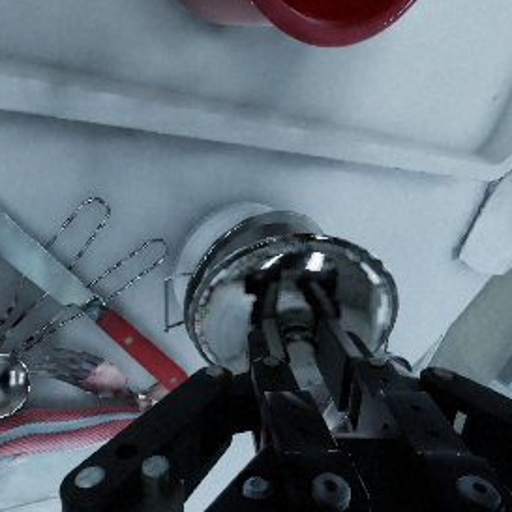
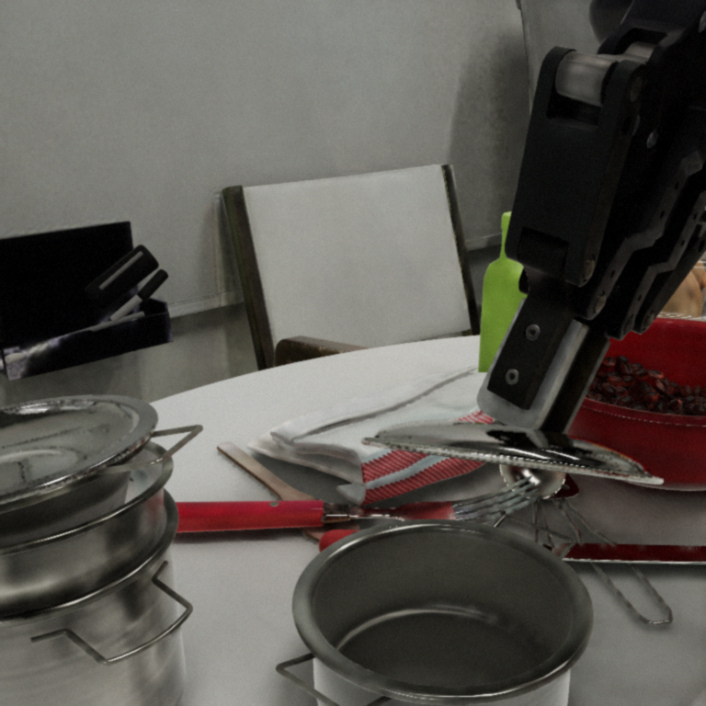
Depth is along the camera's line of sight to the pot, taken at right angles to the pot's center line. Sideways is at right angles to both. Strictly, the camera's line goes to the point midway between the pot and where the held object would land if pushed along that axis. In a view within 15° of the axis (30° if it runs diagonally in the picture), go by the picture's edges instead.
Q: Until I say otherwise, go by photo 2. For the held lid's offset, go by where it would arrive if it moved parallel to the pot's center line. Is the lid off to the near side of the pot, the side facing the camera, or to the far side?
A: far
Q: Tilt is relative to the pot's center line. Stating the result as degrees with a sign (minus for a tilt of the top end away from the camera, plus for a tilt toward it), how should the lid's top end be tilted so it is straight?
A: +26°
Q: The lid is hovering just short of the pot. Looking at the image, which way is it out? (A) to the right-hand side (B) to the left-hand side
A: A
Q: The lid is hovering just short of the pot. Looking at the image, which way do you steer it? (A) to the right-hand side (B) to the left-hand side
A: B
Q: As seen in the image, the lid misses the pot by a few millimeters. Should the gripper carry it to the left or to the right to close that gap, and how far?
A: To the left, 20.3 mm
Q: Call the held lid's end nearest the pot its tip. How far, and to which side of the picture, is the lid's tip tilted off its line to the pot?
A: 5° to the left
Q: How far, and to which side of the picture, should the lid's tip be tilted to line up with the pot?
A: 5° to the right
